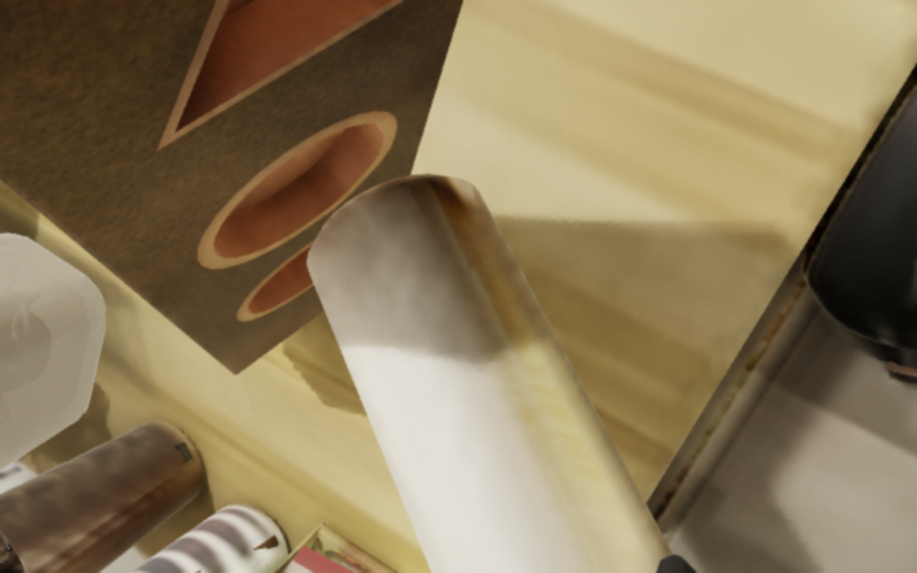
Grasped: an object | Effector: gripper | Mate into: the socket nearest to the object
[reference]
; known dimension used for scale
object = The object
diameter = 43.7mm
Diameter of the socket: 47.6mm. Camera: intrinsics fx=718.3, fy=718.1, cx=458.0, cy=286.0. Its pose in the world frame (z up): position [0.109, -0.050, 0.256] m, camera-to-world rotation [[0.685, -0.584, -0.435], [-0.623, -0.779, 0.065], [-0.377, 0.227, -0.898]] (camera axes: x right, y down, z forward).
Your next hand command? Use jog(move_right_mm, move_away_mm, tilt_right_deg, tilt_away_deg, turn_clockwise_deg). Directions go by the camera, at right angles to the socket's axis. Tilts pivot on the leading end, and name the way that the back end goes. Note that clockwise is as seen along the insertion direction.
jog(-11.8, -3.4, 13, 17, 0)
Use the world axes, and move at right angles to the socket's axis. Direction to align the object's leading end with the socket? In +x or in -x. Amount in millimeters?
-x, 8.7 mm
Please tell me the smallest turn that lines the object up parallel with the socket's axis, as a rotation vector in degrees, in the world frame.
[21, 0, 3]
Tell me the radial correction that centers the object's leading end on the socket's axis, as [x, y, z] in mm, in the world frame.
[-8.7, 0.0, 8.7]
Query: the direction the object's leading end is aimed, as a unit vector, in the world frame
[0.05, 0.93, -0.35]
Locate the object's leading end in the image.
(390, 222)
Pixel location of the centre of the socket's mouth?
(303, 193)
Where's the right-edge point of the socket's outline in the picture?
(385, 130)
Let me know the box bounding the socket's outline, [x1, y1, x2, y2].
[213, 123, 384, 258]
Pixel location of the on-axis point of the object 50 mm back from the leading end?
(479, 412)
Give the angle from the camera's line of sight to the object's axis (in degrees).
62°
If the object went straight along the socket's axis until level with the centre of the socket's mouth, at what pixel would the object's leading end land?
(345, 166)
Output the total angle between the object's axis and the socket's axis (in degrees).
21°
